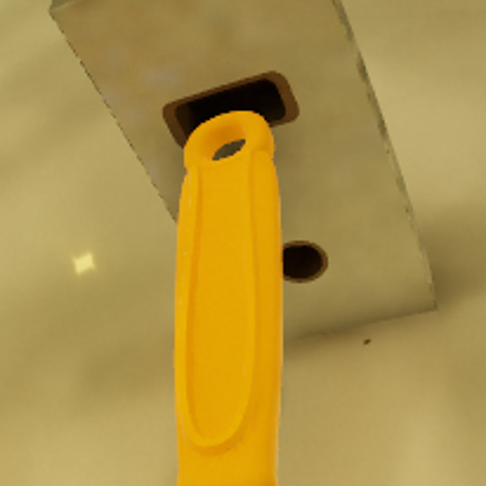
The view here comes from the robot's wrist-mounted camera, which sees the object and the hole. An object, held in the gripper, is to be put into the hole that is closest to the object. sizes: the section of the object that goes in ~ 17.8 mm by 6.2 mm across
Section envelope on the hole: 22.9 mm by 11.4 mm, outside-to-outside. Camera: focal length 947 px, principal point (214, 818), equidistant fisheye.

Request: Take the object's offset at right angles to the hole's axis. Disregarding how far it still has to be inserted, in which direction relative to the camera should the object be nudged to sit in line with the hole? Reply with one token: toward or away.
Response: away
